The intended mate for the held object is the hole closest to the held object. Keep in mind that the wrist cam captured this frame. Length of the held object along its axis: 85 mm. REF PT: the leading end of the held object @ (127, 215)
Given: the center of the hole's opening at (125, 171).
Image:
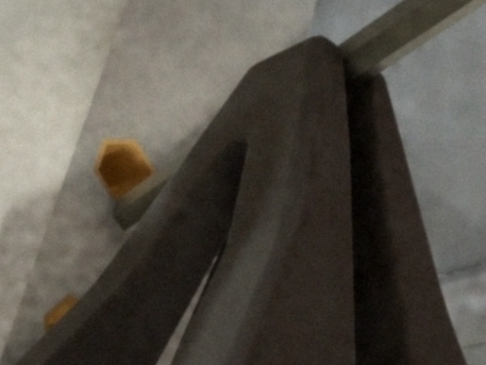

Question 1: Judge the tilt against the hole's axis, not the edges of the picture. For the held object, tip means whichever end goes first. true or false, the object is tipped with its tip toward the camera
true
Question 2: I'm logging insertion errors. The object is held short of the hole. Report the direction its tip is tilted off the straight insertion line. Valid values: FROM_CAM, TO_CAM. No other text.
TO_CAM
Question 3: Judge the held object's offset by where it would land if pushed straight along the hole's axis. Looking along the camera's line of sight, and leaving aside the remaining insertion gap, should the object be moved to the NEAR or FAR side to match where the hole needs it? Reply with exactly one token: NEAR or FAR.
FAR
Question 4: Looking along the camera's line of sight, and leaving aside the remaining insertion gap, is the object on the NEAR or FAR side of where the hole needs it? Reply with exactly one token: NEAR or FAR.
NEAR
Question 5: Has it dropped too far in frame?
Yes
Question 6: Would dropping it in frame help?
No
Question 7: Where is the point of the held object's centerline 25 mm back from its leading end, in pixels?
(241, 140)
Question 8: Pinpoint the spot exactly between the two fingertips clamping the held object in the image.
(318, 65)
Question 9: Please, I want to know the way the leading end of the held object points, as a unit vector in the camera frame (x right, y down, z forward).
[-0.64, 0.50, 0.58]
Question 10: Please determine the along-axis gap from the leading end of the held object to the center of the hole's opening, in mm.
1.1 mm
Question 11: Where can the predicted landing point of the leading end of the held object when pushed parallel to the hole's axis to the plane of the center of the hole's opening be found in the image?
(122, 217)
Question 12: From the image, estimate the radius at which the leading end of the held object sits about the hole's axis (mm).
6.7 mm
